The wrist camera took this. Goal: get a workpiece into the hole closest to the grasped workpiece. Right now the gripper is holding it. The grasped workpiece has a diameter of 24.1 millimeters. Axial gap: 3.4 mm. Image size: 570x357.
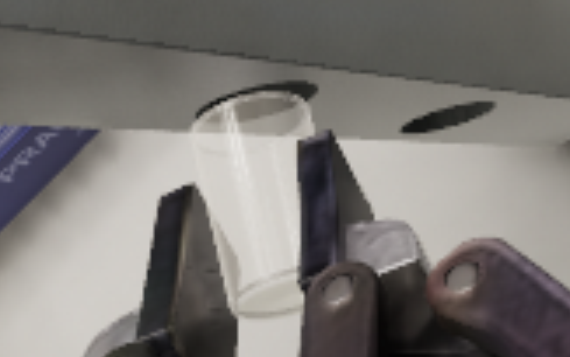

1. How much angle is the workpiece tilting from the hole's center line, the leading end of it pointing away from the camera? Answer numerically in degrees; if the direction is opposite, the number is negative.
13
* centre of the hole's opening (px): (257, 103)
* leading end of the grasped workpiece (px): (250, 122)
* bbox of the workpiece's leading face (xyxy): [190, 91, 308, 152]
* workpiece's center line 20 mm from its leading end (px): (272, 220)
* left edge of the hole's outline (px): (195, 118)
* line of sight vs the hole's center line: 76°
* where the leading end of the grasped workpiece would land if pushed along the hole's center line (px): (246, 106)
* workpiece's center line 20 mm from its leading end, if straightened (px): (272, 227)
